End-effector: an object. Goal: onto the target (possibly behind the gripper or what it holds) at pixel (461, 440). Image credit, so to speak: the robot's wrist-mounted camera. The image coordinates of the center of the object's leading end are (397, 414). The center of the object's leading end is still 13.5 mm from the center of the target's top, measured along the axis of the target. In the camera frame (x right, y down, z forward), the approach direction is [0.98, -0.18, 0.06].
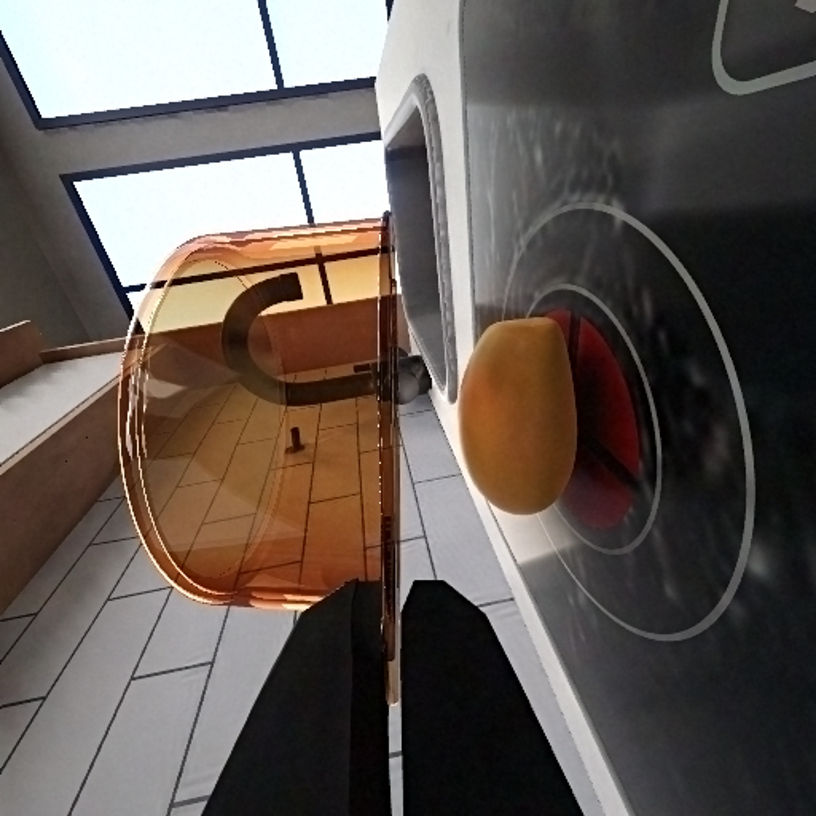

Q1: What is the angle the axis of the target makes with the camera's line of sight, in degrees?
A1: 80

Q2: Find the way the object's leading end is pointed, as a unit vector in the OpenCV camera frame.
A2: [1.00, -0.02, 0.01]

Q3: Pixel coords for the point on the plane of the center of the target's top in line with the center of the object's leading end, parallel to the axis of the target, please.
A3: (453, 404)

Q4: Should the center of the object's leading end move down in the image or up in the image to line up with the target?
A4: Down

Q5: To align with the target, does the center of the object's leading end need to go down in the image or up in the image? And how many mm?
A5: 8.6 mm down

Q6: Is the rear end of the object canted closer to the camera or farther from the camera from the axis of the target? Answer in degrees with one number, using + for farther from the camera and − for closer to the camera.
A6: 2

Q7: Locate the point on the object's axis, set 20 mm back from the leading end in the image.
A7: (311, 416)

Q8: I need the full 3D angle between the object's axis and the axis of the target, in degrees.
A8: 10
